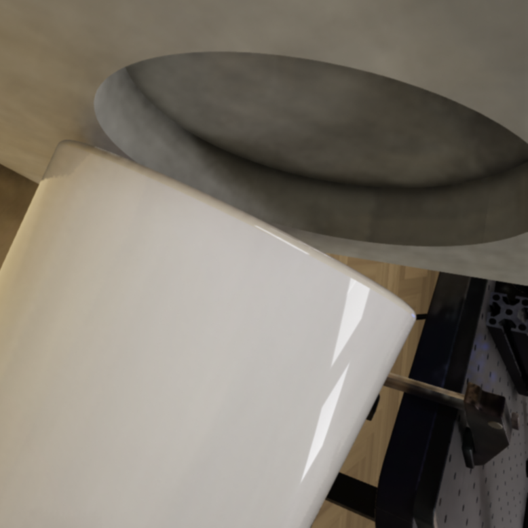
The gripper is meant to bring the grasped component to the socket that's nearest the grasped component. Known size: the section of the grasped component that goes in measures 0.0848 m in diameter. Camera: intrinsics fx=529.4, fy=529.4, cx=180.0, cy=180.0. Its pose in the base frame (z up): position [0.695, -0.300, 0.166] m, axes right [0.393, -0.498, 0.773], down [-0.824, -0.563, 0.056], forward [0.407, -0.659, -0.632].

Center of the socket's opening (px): (298, 175)
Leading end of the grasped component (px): (230, 226)
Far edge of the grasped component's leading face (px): (236, 240)
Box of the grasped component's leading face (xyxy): [62, 137, 419, 313]
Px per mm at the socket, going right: 5.1
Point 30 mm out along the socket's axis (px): (261, 324)
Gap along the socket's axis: 10.1 mm
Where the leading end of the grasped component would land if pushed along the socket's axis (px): (241, 185)
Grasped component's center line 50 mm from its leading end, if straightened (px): (165, 459)

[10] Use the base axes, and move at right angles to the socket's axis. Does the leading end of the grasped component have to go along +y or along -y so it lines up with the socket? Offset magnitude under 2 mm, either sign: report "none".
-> +y

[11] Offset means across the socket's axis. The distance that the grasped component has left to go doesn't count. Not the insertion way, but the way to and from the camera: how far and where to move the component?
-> 16.2 mm closer to the camera

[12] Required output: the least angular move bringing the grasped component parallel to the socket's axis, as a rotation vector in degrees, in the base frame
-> [-3, 13, -1]

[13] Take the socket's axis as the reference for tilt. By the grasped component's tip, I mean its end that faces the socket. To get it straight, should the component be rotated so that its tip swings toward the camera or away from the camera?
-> Away from the camera

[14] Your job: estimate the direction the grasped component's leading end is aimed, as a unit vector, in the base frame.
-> [0.95, 0.21, 0.23]

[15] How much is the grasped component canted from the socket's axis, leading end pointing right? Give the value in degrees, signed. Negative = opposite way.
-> 11

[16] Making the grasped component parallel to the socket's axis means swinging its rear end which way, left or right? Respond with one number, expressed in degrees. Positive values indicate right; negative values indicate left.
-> 11

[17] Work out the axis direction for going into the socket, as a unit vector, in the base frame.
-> [0.98, 0.20, 0.00]
